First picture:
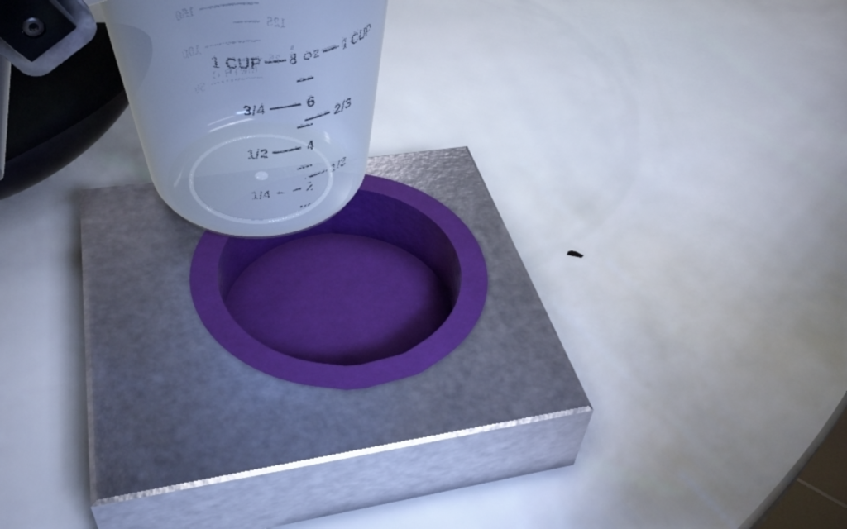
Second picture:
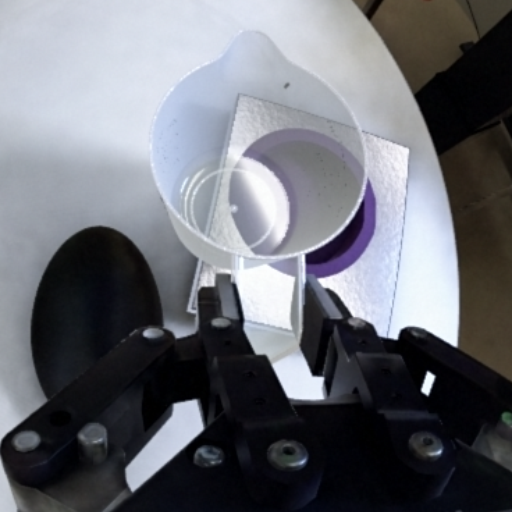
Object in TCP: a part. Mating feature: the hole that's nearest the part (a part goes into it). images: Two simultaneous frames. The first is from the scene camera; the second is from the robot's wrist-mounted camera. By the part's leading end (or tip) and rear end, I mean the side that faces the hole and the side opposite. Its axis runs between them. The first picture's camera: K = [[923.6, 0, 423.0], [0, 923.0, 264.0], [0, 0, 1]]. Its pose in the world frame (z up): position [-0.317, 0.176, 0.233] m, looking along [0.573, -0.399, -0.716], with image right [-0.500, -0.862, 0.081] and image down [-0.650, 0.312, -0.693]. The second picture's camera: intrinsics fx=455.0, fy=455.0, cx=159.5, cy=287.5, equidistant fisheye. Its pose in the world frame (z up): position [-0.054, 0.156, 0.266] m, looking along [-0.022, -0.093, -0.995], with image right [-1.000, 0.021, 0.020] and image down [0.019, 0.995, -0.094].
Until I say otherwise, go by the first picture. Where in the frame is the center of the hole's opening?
(340, 268)
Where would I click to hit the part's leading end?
(261, 178)
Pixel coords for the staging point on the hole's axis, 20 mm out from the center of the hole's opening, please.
(341, 220)
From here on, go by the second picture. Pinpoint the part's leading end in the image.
(233, 209)
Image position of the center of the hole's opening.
(306, 200)
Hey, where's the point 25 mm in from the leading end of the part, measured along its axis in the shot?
(239, 195)
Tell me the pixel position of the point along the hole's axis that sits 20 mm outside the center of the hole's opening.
(318, 190)
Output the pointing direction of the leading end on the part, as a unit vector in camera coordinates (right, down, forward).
[0.03, 0.10, 0.99]
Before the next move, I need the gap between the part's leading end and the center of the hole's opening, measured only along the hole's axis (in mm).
4.2 mm
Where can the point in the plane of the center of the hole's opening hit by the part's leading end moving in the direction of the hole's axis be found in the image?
(231, 211)
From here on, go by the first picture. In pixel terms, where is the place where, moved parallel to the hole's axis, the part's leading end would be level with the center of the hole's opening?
(262, 187)
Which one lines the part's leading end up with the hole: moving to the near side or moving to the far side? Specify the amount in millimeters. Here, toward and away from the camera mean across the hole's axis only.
near side, 37.3 mm
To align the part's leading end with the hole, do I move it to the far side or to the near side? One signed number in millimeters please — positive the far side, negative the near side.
-37.3
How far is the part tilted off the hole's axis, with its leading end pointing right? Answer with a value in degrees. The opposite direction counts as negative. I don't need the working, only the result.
1.0
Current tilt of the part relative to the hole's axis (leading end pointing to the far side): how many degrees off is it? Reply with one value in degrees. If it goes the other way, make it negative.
-2.6
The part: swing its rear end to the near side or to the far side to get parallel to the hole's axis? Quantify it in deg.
near side, 2.6°
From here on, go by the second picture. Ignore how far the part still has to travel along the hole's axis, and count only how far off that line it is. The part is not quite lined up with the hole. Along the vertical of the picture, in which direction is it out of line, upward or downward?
Downward
